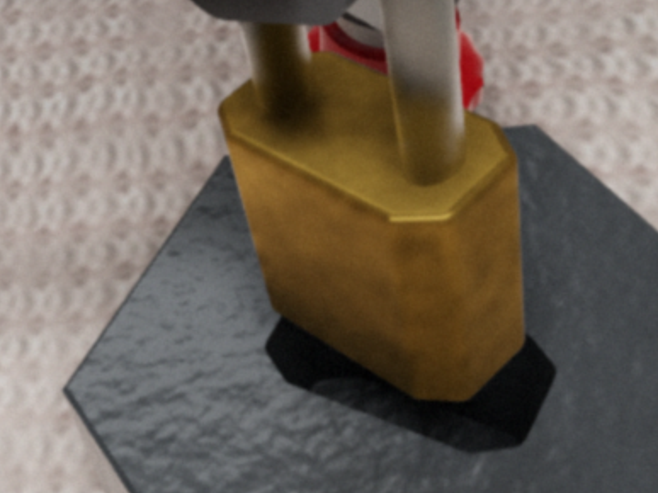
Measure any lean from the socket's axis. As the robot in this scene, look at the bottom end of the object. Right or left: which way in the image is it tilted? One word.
right
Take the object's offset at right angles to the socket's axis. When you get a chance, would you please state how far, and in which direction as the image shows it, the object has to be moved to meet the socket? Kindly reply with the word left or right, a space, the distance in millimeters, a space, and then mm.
right 2 mm
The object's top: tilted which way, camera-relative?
Away from the camera.
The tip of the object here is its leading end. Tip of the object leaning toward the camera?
Yes
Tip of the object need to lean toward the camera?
No
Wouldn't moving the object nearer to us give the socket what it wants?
Yes
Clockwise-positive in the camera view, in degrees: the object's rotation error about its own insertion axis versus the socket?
17°
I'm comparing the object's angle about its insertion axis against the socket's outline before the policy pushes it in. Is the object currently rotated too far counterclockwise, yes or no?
No.
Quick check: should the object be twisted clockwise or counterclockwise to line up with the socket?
counterclockwise
